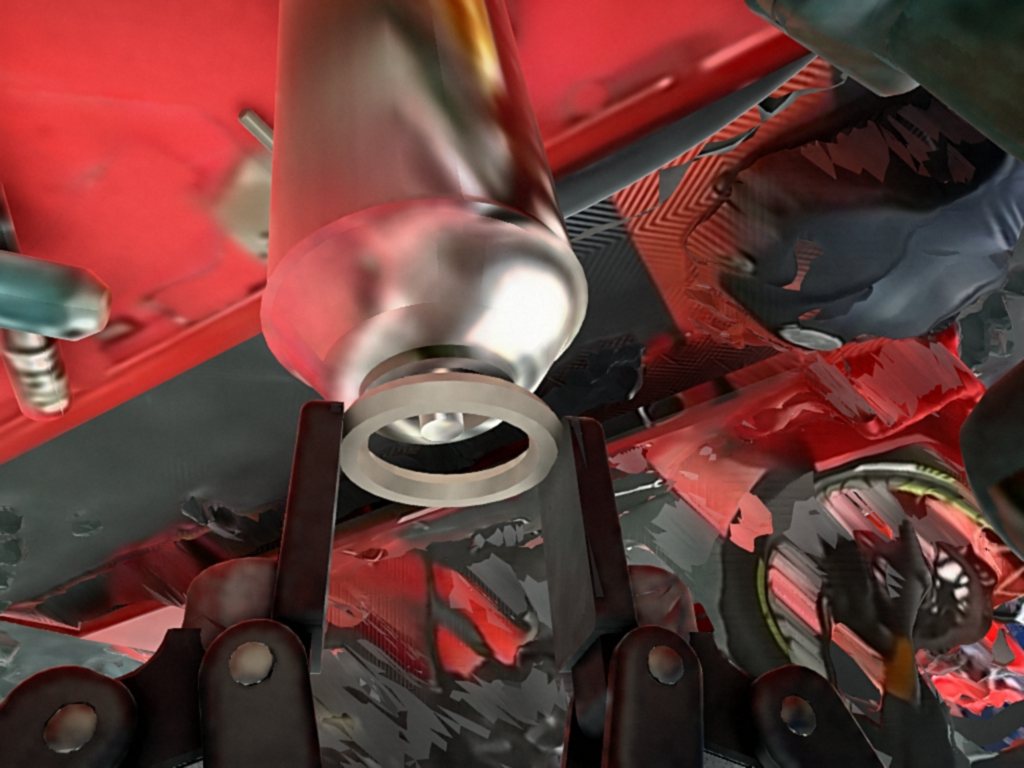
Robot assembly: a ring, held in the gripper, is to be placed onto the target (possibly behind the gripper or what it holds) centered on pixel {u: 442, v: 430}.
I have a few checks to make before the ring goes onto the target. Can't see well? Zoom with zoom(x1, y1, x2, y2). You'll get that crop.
zoom(280, 180, 660, 560)
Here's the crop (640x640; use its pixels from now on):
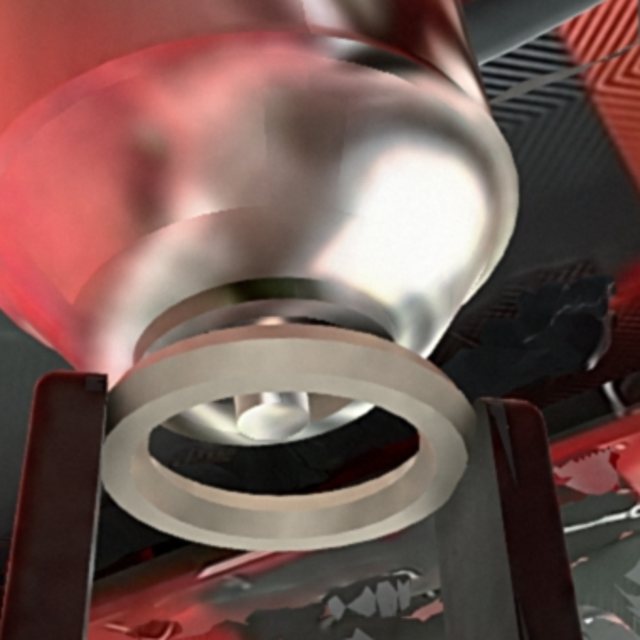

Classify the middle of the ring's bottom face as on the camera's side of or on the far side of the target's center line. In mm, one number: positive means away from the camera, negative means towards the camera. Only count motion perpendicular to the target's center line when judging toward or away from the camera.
-3.2

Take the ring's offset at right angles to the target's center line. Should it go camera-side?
No.

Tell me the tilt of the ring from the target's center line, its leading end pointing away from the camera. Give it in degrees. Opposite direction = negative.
1

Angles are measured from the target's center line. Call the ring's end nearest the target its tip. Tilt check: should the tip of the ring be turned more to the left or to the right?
left

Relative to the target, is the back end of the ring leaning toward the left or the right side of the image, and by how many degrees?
Toward the left side, 6 degrees
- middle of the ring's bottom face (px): x=285, y=427
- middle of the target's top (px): x=273, y=421
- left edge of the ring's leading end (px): x=97, y=434
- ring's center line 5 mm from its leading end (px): x=285, y=468
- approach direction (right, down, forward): [-0.15, -0.82, 0.55]
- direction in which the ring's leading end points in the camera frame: [-0.05, -0.82, 0.57]
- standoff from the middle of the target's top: 2.7 mm
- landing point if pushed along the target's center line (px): x=282, y=405
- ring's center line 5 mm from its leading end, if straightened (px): x=290, y=468
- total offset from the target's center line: 3.4 mm
